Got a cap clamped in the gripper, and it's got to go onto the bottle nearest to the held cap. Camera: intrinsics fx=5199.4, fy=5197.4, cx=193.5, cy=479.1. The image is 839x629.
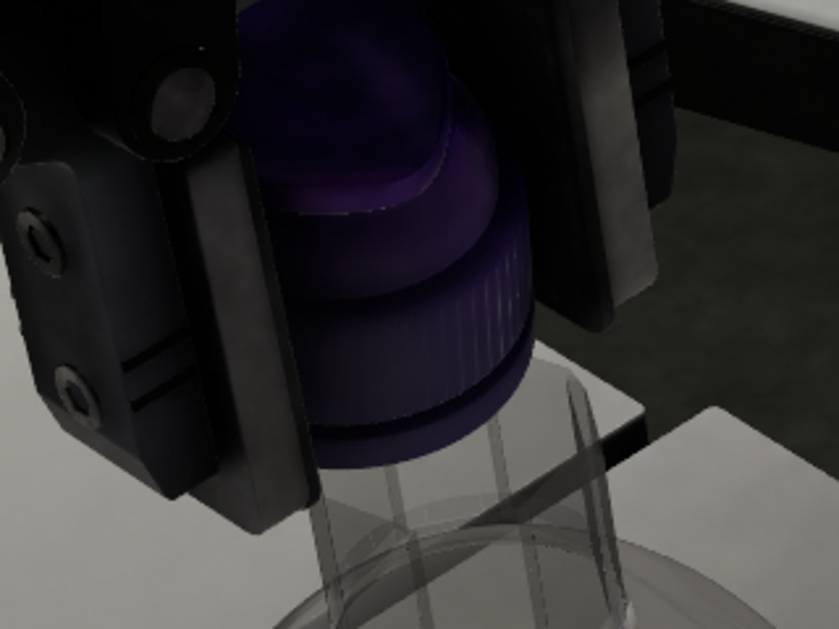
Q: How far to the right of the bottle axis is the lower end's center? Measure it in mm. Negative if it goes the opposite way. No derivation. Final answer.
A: -7

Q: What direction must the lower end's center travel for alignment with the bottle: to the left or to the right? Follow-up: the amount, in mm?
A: 7 mm right

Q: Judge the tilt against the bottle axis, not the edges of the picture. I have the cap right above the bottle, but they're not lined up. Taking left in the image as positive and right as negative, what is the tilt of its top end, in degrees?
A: -5°

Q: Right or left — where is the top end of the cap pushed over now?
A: It is pushed over to the right.

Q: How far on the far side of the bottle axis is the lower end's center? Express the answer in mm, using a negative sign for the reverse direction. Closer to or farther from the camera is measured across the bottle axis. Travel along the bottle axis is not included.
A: -1

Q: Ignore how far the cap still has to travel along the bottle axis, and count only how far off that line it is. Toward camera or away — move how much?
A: 1 mm away from the camera.

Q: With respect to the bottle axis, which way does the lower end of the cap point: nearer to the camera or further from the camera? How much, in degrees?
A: 9° further

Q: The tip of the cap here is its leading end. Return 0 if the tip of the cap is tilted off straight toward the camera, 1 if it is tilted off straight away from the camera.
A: 1
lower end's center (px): [341, 333]
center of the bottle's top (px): [444, 436]
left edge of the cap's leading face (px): [146, 353]
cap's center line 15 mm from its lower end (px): [335, 202]
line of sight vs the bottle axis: 52°
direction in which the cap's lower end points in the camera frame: [0.05, 0.68, 0.73]
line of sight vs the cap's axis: 45°
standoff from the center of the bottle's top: 13 mm
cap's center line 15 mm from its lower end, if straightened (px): [314, 187]
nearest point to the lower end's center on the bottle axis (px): [424, 314]
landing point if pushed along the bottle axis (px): [363, 455]
